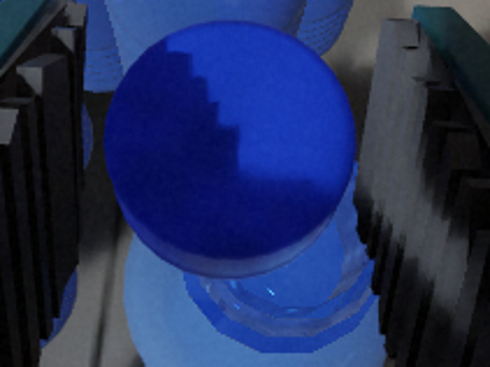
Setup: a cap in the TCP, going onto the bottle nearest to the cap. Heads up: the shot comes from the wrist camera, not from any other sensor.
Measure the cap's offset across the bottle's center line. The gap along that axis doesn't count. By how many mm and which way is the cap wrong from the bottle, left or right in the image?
9 mm left

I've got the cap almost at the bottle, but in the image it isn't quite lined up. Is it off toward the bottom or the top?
top

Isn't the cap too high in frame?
Yes
